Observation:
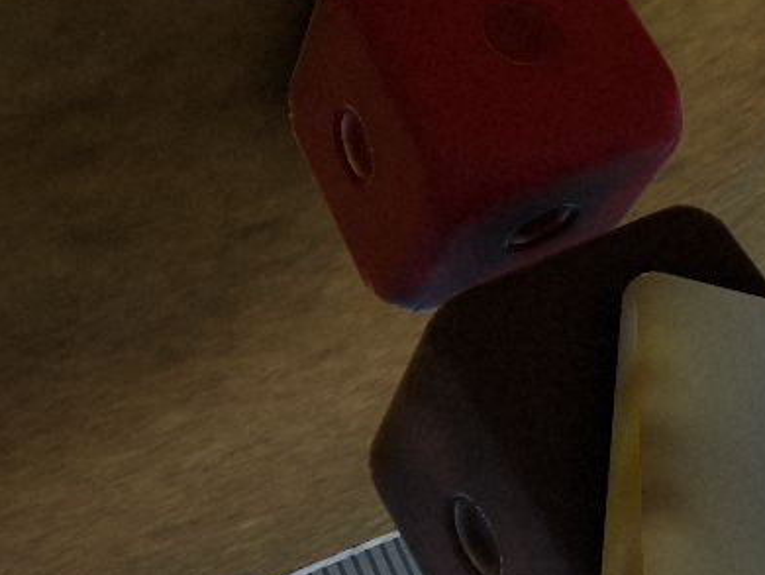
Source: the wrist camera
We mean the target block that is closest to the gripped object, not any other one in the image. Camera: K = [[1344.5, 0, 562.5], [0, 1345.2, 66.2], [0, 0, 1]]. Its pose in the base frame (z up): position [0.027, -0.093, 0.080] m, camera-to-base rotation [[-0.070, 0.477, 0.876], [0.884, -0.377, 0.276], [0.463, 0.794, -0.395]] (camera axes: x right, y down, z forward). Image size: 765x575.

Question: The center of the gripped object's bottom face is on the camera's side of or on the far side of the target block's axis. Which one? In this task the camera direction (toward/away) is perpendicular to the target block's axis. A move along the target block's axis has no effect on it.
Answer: camera's side
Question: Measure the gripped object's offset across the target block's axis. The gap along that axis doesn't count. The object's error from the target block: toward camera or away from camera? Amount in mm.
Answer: Toward camera, 3 mm.
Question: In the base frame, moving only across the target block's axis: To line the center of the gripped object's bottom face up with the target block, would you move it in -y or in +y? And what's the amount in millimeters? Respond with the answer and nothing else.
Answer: 7 mm +y
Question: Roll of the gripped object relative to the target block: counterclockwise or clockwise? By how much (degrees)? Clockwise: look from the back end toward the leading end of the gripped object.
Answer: 1 deg clockwise
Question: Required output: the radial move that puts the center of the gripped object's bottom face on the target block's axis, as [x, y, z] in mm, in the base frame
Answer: [1.5, 7.0, 0.0]
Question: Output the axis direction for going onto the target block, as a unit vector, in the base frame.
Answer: [0.00, 0.00, -1.00]
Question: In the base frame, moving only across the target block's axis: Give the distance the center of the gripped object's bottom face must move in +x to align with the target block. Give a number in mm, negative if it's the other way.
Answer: +1
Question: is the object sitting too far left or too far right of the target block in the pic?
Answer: too far left
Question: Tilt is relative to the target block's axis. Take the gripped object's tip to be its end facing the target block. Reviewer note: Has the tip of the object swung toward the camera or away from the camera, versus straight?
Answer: The tip has swung 3° away from the camera.
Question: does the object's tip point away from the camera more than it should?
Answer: yes
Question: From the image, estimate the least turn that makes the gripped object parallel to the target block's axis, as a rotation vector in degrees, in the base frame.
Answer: [5, 4, 0]
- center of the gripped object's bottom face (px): (525, 323)
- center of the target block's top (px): (542, 228)
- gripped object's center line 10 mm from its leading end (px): (574, 399)
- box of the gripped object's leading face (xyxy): [354, 184, 701, 457]
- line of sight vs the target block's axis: 72 deg
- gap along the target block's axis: 9 mm
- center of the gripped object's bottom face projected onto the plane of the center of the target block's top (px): (487, 249)
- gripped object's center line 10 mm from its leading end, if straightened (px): (567, 405)
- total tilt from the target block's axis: 6 deg
